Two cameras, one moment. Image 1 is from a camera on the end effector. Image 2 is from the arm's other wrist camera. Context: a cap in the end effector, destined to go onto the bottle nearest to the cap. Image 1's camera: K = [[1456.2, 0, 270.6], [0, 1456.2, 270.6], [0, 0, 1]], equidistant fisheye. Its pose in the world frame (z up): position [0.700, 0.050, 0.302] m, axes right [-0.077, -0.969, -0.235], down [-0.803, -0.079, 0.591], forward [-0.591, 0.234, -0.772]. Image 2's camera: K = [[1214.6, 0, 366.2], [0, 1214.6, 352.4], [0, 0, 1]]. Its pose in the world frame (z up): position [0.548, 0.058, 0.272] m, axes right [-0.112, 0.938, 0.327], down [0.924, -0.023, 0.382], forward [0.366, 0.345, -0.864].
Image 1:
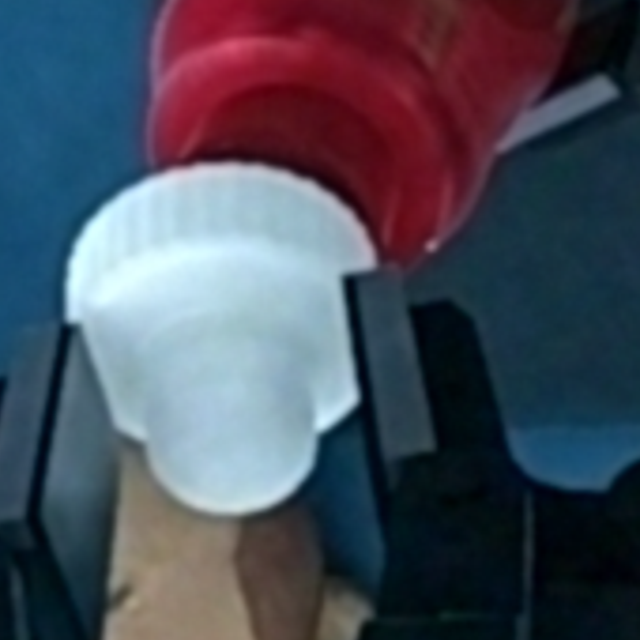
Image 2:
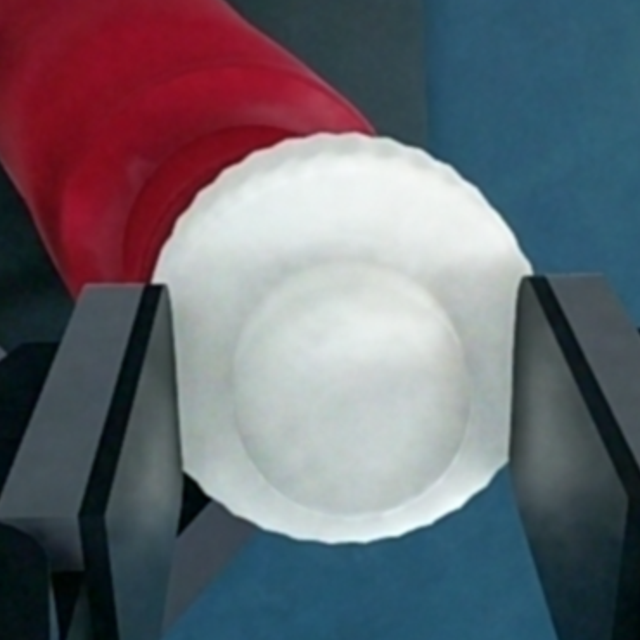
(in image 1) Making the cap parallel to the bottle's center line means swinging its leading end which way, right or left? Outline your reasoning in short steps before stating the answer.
Leading end at (222, 282)
30 mm back along its center line: (232, 466)
If it were straight, that would be at (152, 444)
The difference has a component of 82.2 px right
At about 8.99 px/mm, that's 82.2 / 8.99 = 9.1 mm
Its back end leans asin(9.1 / 30) = 18° that way, so its leading end points left
Answer: Right
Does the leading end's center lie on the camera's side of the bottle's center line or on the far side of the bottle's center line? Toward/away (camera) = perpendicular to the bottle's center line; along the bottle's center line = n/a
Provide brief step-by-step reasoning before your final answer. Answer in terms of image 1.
Image 1: leading end at (222, 282), bottle at (273, 225)
Image 2: leading end at (340, 323), bottle at (274, 282)
Let g be the gap along the axis, d the offset away from image 1's camera, and s the offset to the right in image 1
s ≈ -3.1 mm
In image 1 it looks 9.1 mm out along the axis: 0.61 g + 0.79 d + 0.01 s = 9.1
In image 2 it looks 7.4 mm out along the axis: 0.42 g - 0.4 d - 0.81 s = 7.4
Solving: g = 13.1 mm, d = 1.5 mm
Answer: Far side
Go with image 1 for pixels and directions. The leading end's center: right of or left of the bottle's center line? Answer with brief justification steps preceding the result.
Leading end at (222, 282), bottle at (273, 225)
Gap along the axis ≈ 13.0 mm
Pushed straight on, it lands at (248, 224)
Its miss has a component of 23.3 px left
Scale that way ≈ 7.54 px/mm
Offset = 23.3 / 7.54 = 3.1 mm
Answer: Left
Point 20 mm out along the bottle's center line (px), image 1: (234, 318)
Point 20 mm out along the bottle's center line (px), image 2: (329, 351)
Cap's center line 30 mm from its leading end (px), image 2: (354, 415)
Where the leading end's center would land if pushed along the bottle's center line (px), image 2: (304, 281)
